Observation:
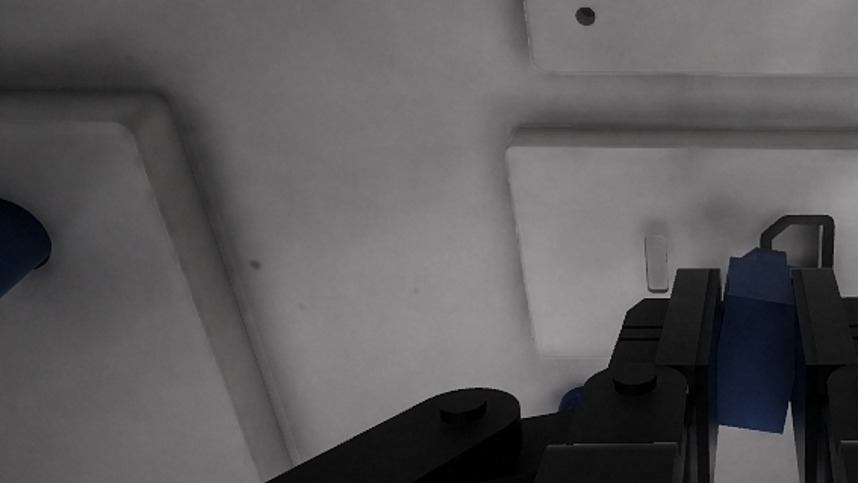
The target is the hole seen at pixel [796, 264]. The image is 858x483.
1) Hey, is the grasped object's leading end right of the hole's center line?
no
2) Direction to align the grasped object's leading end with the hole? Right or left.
right
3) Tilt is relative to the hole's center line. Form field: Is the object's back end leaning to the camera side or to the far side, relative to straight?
The back end leans 15° to the camera side.
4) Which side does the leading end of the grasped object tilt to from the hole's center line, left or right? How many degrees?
left, 2°
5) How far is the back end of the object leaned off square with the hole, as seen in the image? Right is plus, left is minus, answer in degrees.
2°
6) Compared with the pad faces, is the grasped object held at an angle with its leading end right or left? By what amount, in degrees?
0°
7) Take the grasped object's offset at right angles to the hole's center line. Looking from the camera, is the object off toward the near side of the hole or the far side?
Near side
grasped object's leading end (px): (755, 295)
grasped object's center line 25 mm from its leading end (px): (755, 360)
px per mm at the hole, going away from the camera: 4.1
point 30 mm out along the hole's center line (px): (799, 366)
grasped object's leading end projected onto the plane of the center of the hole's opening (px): (757, 226)
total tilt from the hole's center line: 15°
